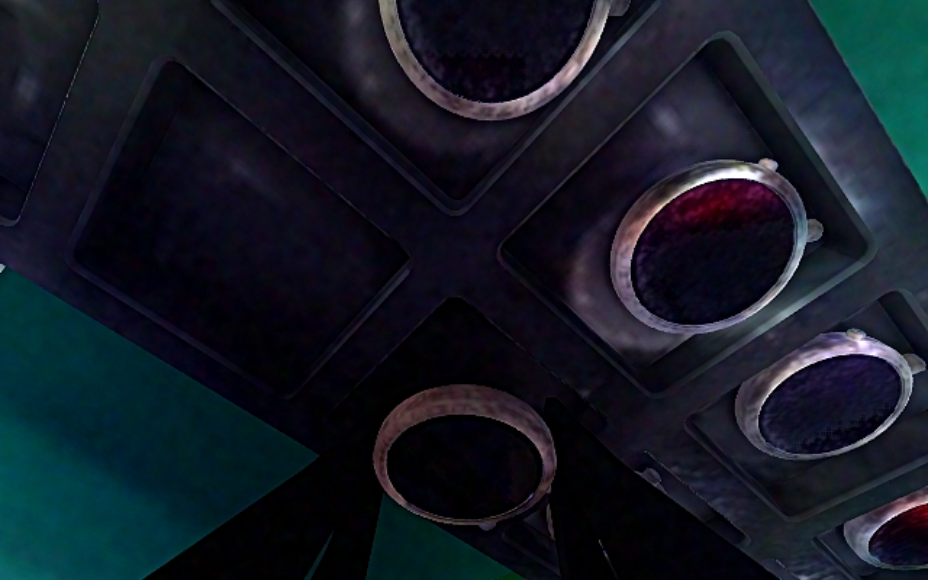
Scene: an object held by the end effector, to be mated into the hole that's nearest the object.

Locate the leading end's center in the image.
(464, 445)

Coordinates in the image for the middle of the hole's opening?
(466, 425)

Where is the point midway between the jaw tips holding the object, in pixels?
(465, 416)

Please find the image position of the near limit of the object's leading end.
(467, 379)

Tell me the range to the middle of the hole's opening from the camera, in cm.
12.0 cm

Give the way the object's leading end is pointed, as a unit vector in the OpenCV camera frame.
[0.03, -0.46, 0.89]

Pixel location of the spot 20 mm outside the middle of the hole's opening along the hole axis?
(463, 484)

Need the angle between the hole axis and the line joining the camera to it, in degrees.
45°

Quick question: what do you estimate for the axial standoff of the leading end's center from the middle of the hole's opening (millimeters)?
12.9 mm

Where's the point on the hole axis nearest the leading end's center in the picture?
(464, 461)

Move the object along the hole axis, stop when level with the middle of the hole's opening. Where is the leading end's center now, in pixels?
(466, 410)

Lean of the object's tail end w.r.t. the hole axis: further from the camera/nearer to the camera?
further

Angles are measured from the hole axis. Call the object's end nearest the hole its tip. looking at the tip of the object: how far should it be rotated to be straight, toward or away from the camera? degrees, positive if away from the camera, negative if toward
+2°

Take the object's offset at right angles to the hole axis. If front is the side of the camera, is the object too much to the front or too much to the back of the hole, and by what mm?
Too much to the front, 5.7 mm.

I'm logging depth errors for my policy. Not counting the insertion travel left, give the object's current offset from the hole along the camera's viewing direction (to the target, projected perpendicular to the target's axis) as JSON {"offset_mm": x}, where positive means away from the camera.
{"offset_mm": -5.7}
